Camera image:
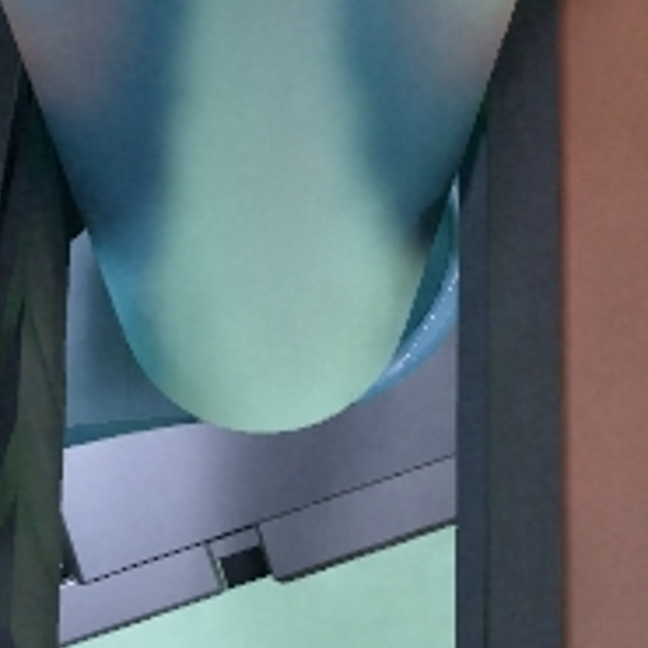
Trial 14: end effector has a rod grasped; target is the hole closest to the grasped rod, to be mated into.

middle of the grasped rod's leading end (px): (264, 291)
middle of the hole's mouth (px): (296, 229)
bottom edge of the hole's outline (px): (296, 385)
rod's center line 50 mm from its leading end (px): (261, 77)
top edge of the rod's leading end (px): (264, 149)
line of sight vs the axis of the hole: 2°
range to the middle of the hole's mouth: 18.6 cm
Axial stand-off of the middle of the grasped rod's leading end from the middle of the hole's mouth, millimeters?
Unclear when looking along the axis: probably 0 to 16 mm. A look from the side would help.
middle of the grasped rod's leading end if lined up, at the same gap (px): (297, 232)
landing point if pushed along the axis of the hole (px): (264, 286)
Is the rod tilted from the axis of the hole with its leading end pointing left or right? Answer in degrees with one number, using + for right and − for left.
0
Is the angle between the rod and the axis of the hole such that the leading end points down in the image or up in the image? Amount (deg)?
down, 14°
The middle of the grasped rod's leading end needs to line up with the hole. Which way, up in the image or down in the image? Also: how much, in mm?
up, 3.6 mm
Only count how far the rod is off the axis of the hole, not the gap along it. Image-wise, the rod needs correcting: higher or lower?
Higher
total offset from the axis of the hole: 4.1 mm
